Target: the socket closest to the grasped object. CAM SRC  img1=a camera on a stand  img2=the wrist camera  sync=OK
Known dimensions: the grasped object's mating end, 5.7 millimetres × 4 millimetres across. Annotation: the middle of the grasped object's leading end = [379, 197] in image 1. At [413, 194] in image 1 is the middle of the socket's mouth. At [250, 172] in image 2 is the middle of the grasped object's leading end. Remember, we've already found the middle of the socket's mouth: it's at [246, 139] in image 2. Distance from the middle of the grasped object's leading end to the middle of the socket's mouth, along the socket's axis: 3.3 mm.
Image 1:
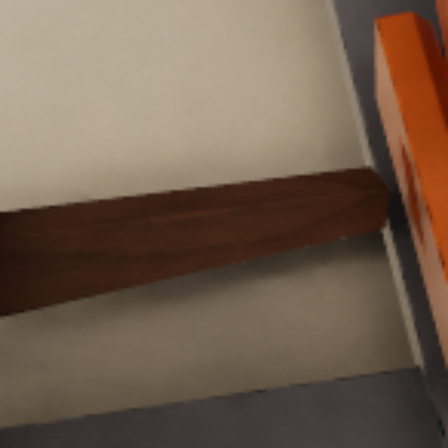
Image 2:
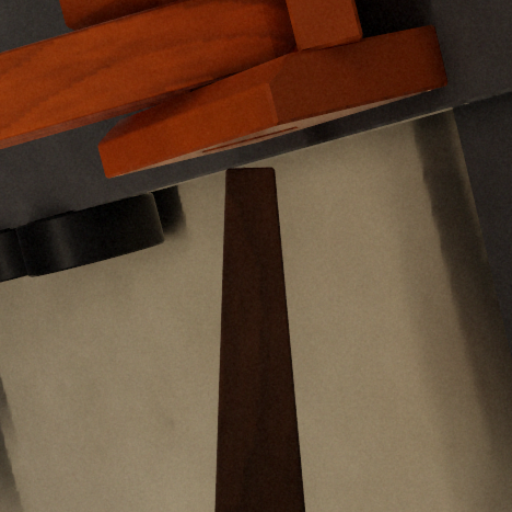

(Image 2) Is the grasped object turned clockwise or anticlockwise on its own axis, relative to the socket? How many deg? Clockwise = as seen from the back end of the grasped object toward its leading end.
7° clockwise
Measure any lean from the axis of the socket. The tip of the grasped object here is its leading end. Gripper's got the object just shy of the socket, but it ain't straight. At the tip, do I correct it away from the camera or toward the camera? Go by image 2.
Toward
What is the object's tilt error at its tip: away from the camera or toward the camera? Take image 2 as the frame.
The tip is off by 17° away from the camera.
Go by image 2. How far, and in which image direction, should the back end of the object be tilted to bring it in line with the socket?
13° to the right
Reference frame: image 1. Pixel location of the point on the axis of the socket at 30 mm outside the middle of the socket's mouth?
[110, 248]
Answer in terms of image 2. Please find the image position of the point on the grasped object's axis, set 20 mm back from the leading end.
[256, 372]
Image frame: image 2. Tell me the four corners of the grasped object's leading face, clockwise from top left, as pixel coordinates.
[224, 167], [275, 166], [275, 177], [225, 179]
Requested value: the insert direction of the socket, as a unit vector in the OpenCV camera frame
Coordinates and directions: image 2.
[-0.27, -0.96, -0.09]
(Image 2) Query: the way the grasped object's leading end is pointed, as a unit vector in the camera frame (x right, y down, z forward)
[-0.03, -0.98, 0.19]
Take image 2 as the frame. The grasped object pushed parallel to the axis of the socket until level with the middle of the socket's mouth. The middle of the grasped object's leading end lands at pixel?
[241, 140]
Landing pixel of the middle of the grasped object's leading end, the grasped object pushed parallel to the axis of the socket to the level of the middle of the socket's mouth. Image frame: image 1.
[413, 190]
